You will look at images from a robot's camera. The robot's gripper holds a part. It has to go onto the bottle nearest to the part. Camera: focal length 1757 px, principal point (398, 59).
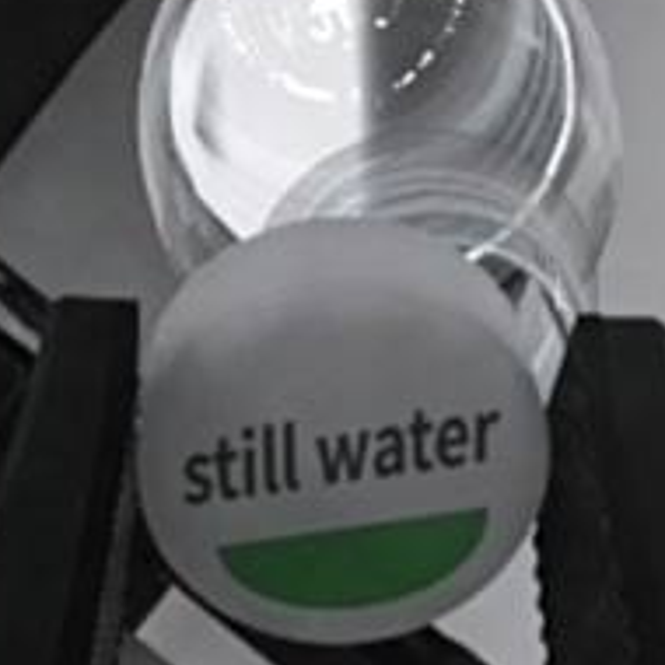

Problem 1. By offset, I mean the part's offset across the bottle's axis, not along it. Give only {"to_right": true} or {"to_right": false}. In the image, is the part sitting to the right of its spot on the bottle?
{"to_right": false}

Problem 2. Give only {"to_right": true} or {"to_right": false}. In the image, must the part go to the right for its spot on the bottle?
{"to_right": true}

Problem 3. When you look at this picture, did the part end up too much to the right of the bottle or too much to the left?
left

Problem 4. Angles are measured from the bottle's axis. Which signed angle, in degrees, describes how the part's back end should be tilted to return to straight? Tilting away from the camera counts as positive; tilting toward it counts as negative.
-6°

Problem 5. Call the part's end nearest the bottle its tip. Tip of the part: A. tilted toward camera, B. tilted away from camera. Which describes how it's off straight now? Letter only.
A

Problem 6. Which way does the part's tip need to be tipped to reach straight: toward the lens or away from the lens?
Away from the lens, by 6°.
